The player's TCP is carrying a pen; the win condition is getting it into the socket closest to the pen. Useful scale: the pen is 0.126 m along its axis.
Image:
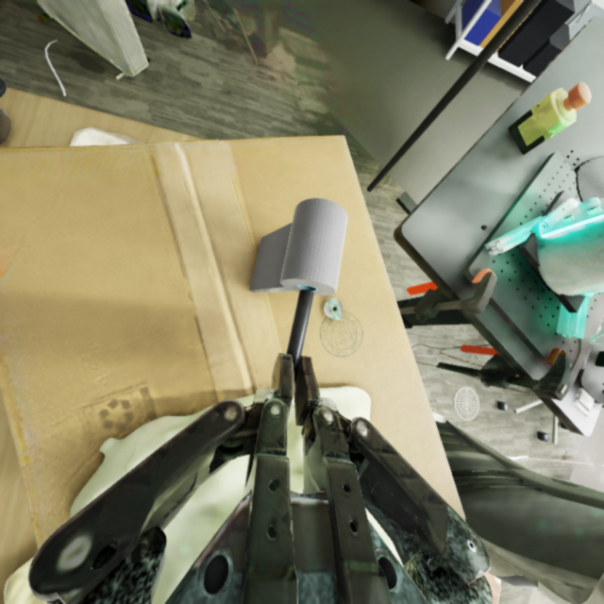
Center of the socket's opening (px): (307, 288)
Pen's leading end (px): (307, 290)
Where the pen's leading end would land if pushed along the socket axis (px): (307, 288)
